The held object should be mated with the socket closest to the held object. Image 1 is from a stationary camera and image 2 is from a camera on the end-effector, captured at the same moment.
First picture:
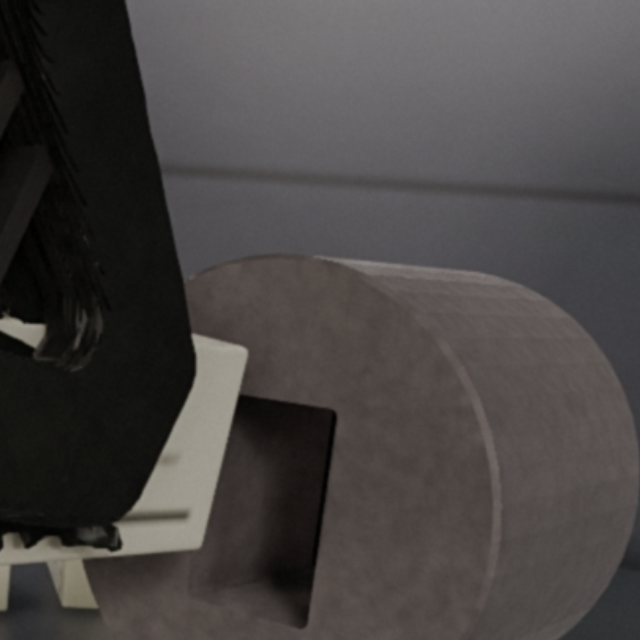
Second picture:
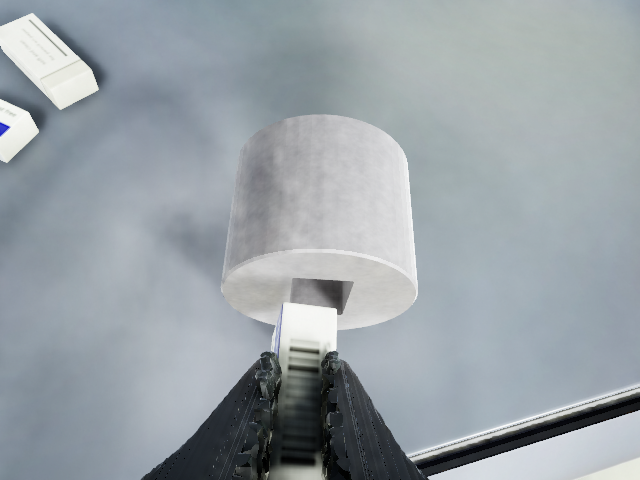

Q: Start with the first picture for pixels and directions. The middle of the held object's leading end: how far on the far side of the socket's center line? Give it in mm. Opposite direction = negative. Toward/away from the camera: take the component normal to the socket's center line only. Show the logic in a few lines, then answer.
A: The first picture: leading end at (176, 435), socket at (257, 509)
The second picture: leading end at (303, 322), socket at (319, 297)
Let g be the gap along the axis, d the offset away from the first picture's camera, and s the offset downward in the first picture
s ≈ -7.2 mm
In the first picture it looks 5.7 mm out along the axis: 0.54 g + 0.84 d + 0.05 s = 5.7
In the second picture it looks 5.1 mm out along the axis: 0.92 g + 0.08 d + 0.39 s = 5.1
Solving: g = 8.4 mm, d = 1.8 mm
So: 1.8

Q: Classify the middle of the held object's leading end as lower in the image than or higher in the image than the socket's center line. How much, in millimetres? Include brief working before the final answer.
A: Leading end at (176, 435), socket at (257, 509)
Gap along the axis ≈ 8.4 mm
Pushed straight in, it lands at (231, 430)
Its miss has a component of 80.9 px up in the image
Scale that way ≈ 11.23 px/mm
Offset = 80.9 / 11.23 = 7.2 mm
So: Higher, 7.2 mm

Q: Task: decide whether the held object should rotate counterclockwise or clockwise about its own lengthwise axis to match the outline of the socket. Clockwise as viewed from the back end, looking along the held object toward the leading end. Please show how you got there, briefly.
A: Across its leading end, its midline runs from (154, 532) to (200, 334)
Matched to the socket, that would run from (162, 534) to (191, 333)
So it's rolled about 6° clockwise
So: Counterclockwise

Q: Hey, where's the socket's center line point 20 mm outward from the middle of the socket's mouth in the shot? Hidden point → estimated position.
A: (119, 533)

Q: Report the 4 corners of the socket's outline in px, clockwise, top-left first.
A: (210, 389), (338, 409), (306, 630), (186, 597)

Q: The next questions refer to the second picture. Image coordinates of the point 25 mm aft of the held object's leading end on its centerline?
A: (294, 451)

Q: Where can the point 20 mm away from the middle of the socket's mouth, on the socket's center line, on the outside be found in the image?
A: (316, 387)

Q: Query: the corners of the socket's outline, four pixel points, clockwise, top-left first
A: (292, 277), (354, 281), (342, 315), (288, 312)

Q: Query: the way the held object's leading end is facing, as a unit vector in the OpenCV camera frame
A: [0.04, -0.83, 0.55]

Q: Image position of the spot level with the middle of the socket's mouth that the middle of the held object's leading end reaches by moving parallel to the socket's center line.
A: (304, 285)
